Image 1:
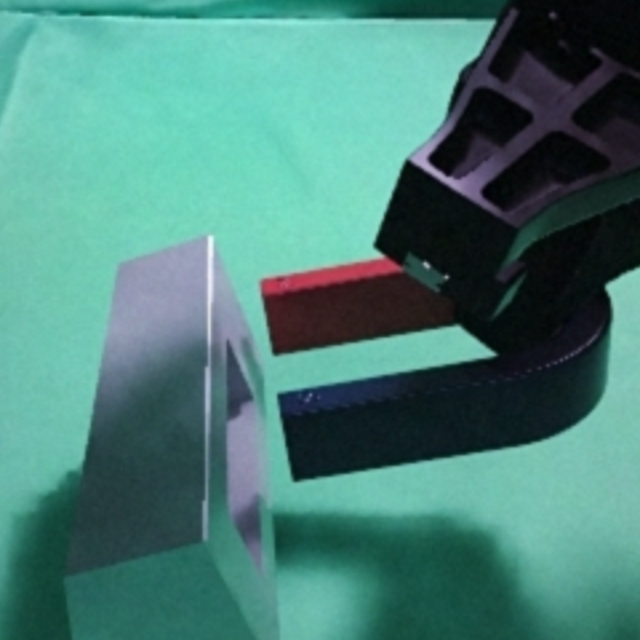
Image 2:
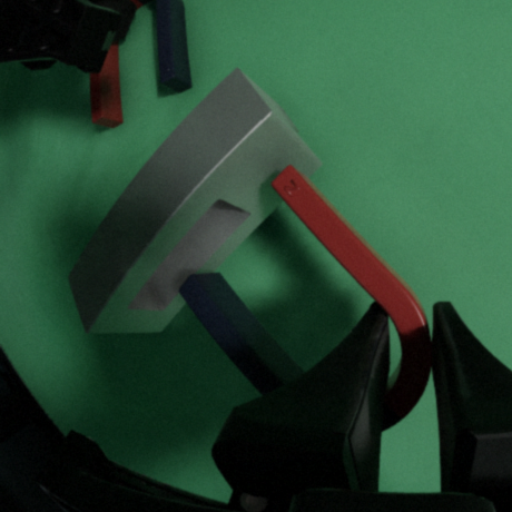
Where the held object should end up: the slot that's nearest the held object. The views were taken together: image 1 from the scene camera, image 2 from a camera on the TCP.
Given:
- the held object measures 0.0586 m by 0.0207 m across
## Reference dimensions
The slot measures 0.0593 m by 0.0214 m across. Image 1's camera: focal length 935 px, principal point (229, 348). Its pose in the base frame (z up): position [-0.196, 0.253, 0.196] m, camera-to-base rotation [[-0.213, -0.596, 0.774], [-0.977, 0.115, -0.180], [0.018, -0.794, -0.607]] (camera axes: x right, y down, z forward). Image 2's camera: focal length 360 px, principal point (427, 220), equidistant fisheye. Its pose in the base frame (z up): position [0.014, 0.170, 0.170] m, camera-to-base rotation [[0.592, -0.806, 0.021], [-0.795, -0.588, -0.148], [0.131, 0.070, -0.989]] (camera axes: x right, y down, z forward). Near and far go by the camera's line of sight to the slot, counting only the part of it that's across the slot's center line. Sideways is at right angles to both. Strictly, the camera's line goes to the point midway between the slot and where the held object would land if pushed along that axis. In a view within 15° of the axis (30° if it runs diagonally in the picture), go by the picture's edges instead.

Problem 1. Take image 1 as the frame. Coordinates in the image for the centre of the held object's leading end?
(272, 373)
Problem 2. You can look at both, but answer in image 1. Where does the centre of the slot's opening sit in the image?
(243, 447)
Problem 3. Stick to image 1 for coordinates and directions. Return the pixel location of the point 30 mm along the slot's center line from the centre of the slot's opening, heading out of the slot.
(372, 412)
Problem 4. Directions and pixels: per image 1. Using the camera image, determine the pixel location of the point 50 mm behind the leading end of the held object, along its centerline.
(476, 339)
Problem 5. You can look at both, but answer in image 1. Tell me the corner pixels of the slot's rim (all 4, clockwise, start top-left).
(226, 335), (254, 399), (263, 581), (228, 511)
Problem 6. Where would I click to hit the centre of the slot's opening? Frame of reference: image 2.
(185, 261)
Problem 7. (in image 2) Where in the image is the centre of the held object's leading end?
(240, 231)
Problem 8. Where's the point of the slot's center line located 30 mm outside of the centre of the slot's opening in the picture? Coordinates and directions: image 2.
(224, 329)
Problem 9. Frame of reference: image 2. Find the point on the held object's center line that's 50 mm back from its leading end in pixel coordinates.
(338, 343)
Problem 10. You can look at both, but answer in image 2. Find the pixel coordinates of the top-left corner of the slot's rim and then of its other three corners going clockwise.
(218, 198), (251, 213), (163, 310), (126, 309)
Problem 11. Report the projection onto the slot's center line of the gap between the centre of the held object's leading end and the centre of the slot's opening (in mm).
8 mm
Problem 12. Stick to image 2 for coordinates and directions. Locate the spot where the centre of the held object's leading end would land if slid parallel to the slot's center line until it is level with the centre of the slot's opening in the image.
(230, 215)
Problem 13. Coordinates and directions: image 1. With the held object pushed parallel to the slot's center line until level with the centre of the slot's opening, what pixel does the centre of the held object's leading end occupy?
(242, 382)
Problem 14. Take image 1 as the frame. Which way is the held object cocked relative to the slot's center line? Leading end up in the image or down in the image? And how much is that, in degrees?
up, 6 deg
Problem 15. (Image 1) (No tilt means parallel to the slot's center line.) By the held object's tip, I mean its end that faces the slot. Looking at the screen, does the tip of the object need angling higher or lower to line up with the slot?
Lower
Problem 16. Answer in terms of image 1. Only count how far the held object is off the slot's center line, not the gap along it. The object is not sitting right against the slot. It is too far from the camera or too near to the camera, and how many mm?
Too far from the camera, by 21 mm.
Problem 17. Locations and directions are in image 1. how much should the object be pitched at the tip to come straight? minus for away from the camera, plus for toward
-8°
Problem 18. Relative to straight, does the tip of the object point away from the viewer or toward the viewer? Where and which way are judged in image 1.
toward
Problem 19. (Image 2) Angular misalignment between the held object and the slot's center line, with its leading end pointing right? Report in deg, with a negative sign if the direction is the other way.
-6
